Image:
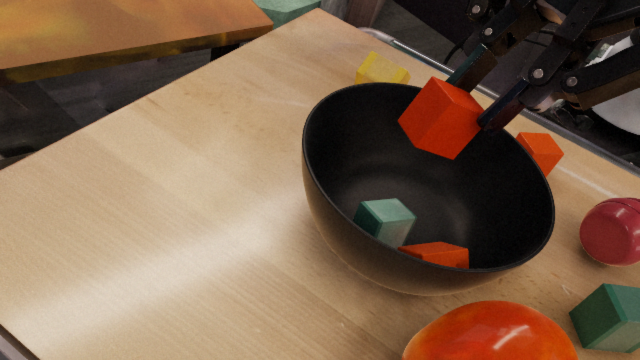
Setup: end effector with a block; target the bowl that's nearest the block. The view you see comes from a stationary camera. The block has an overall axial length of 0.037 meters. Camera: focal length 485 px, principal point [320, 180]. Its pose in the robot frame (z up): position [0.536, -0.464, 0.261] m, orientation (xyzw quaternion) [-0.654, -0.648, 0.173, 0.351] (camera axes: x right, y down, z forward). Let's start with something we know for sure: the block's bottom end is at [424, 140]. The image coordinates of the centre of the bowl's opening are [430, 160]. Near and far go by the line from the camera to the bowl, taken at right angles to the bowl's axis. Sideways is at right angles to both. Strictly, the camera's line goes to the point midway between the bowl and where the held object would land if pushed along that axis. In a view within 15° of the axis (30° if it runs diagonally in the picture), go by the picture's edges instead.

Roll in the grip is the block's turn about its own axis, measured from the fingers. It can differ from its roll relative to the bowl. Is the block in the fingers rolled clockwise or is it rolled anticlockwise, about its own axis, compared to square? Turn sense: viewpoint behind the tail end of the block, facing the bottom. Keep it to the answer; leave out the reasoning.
clockwise
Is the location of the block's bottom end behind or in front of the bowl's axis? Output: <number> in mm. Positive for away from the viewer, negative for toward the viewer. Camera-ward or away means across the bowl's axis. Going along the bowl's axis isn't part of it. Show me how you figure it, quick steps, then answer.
Bottom at [424, 140], bowl at [430, 160]
Gap along the axis ≈ 9.3 mm
Pushed straight in, it lands at [419, 151]
Its miss has a component of 3.7 px away from the viewer
Scale that way ≈ 0.92 px/mm
Offset = 3.7 / 0.92 = 4.0 mm
Answer: 4.0
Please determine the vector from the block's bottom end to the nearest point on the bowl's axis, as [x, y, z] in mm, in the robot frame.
[8.2, 5.5, 0.0]
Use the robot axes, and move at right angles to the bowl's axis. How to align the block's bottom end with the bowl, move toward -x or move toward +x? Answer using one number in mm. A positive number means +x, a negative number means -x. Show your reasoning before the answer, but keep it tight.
Move to the right ≈ 9.0 mm, along [0.53, 0.85, 0.00]
Move away from the viewer ≈ -4.0 mm, along [-0.85, 0.53, 0.00]
x: 9.0 × 0.53 + -4.0 × -0.85 = 8.2 mm
Answer: 8.2
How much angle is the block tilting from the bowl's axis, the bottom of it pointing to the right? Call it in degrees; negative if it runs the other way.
-12
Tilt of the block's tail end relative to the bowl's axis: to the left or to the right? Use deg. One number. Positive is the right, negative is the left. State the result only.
12
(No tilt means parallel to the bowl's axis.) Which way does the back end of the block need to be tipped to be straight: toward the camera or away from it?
The back end needs to be tipped toward the camera.
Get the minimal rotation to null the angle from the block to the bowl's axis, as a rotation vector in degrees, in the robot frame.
[19, 7, 0]
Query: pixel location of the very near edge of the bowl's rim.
[387, 244]
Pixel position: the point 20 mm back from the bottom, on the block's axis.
[444, 117]
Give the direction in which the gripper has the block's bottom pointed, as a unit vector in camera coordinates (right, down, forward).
[-0.51, 0.70, 0.49]
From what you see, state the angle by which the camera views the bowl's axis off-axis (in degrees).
53 degrees
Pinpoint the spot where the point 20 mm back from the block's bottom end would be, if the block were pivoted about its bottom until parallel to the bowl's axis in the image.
[437, 116]
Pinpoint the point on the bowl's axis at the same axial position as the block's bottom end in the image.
[435, 150]
